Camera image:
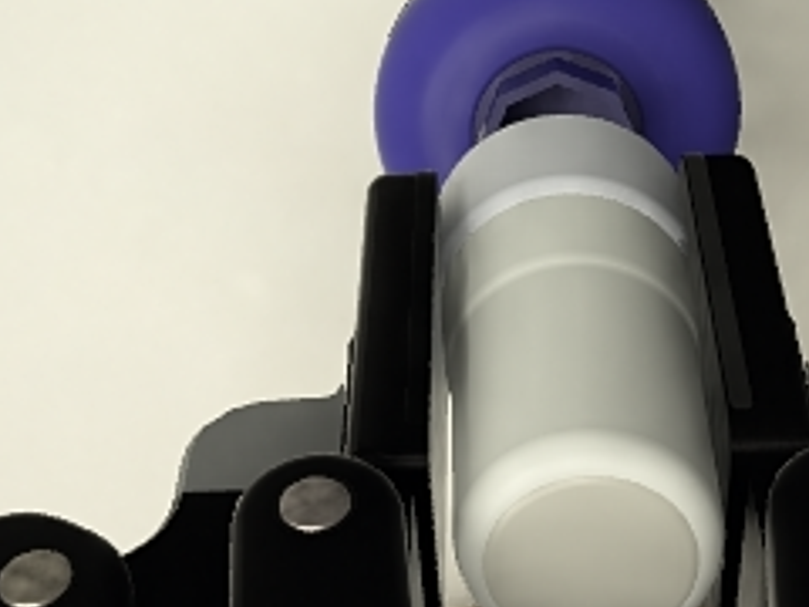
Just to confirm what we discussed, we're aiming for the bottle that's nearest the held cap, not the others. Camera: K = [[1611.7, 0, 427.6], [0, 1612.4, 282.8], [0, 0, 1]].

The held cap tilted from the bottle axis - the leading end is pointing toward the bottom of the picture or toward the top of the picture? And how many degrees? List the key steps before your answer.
Leading end at (561, 231)
50 mm back along its center line: (589, 551)
If it were straight, that would be at (573, 423)
The difference has a component of 134.1 px toward the bottom of the picture
At about 13.31 px/mm, that's 134.1 / 13.31 = 10.1 mm
Its tail end leans asin(10.1 / 50) = 12° that way, so its leading end points toward the top of the picture
Final answer: 12° up

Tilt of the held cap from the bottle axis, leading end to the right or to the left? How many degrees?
2° left

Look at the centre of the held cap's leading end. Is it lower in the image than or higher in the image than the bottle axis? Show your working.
Leading end at (561, 231), bottle at (558, 154)
Gap along the axis ≈ 38.0 mm
Pushed straight on, it lands at (555, 148)
Its miss has a component of 6.3 px toward the top of the picture
Scale that way ≈ 8.17 px/mm
Offset = 6.3 / 8.17 = 0.8 mm
Final answer: higher

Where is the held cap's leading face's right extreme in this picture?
(690, 231)
